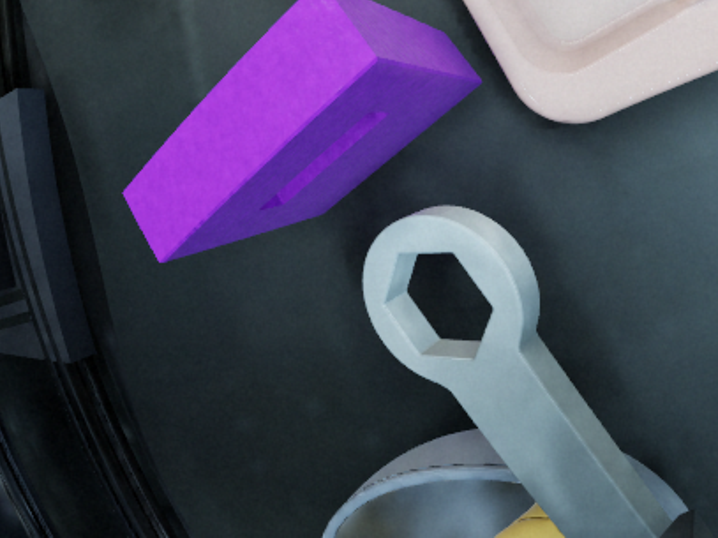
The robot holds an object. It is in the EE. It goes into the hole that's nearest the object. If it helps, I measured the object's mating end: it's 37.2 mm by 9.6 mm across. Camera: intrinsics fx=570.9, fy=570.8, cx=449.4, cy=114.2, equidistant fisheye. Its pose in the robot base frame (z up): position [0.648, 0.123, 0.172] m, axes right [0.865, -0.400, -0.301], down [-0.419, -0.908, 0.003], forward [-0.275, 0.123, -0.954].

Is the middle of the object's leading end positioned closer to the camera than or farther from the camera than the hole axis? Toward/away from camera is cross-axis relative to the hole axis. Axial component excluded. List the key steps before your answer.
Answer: Leading end at (396, 223), hole at (322, 162)
Gap along the axis ≈ 23.7 mm
Pushed straight in, it lands at (335, 136)
Its miss has a component of 14.1 px closer to the camera
Scale that way ≈ 1.08 px/mm
Offset = 14.1 / 1.08 = 13.1 mm
Final answer: closer
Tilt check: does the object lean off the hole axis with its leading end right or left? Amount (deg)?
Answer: 2° right
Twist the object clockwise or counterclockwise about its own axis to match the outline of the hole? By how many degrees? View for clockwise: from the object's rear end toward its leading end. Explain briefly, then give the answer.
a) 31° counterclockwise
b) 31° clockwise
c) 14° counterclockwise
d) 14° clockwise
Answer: Across its leading end, its midline runs from (376, 240) to (417, 205)
Matched to the hole, that would run from (372, 242) to (421, 204)
So it's rolled about 14° counterclockwise
Final answer: d
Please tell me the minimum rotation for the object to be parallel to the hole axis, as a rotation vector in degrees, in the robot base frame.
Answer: [4, 1, 0]
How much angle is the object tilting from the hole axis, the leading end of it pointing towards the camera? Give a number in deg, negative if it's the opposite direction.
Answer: -4
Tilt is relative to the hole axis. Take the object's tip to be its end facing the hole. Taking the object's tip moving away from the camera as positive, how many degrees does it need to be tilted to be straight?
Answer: -4°
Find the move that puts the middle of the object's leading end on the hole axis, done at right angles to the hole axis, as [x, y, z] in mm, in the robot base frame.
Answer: [-10.9, -2.6, -9.0]
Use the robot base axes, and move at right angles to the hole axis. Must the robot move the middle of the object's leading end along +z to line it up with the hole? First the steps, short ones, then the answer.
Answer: Move right ≈ -6.0 mm, along [0.87, 0.21, -0.44]
Move farther from the camera ≈ 13.0 mm, along [-0.43, -0.10, -0.90]
z: -6.0 × -0.44 + 13.0 × -0.9 = -9.1 mm
Final answer: no
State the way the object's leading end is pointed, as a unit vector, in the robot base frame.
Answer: [-0.23, 0.97, -0.07]
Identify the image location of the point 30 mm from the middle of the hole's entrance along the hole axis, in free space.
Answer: (392, 264)
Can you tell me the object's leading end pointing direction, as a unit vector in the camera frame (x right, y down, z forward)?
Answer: [-0.57, -0.78, 0.25]
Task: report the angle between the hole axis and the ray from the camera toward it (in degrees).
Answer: 76
